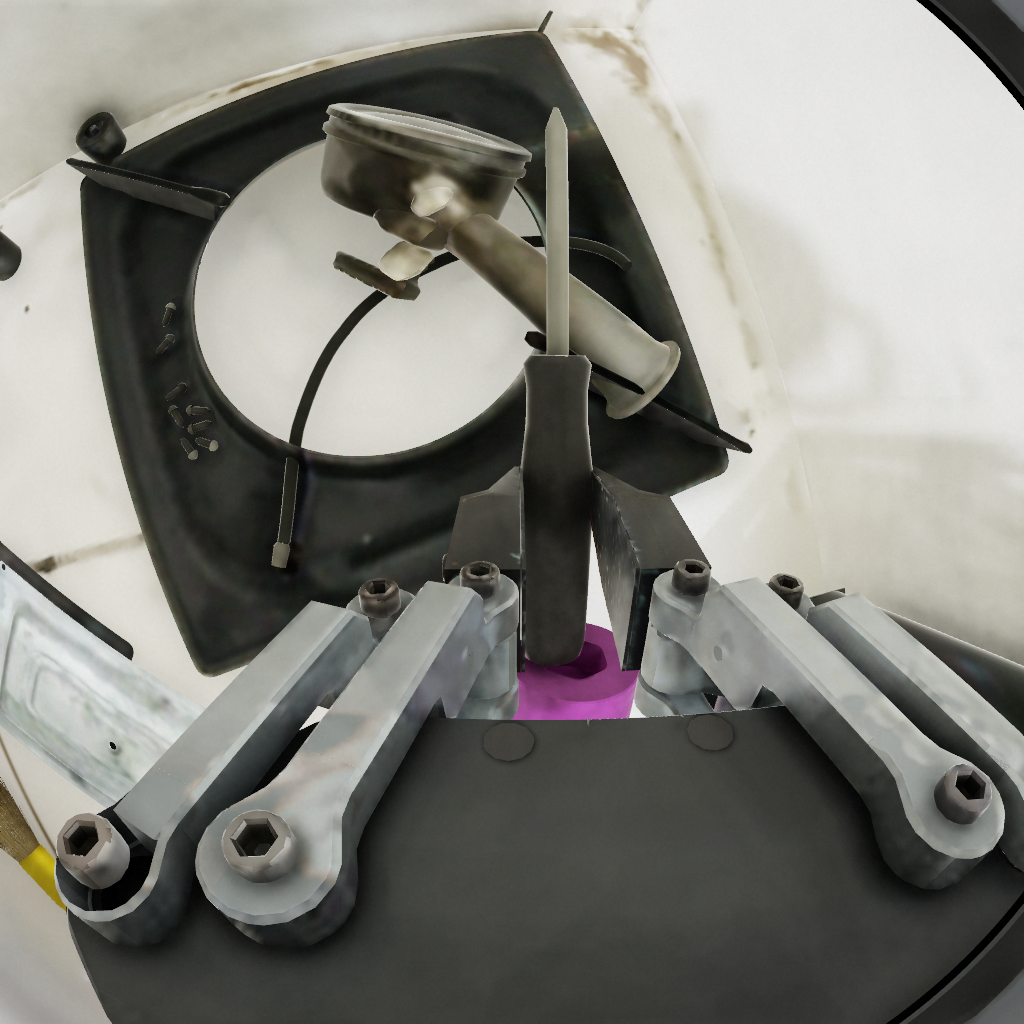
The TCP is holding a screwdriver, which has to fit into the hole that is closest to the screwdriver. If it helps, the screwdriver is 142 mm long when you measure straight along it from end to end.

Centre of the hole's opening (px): (574,657)
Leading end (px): (550,653)
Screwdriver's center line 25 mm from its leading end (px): (553,573)
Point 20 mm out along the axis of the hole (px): (581,597)
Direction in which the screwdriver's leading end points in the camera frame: [0.00, 0.95, 0.31]
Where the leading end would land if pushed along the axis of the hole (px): (550,657)
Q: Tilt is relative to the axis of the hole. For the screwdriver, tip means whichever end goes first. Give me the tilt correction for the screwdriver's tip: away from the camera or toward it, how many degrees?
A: Away from the camera, 3°
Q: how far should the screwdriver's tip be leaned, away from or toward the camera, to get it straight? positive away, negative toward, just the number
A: +3°
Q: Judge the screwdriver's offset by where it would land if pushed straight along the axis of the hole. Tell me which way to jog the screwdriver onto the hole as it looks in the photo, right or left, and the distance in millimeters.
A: Right, 6.6 millimeters
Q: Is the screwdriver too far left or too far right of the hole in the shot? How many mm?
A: Left, 6.6 mm
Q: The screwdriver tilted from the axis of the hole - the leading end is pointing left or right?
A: Right
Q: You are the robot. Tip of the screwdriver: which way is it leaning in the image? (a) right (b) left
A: a
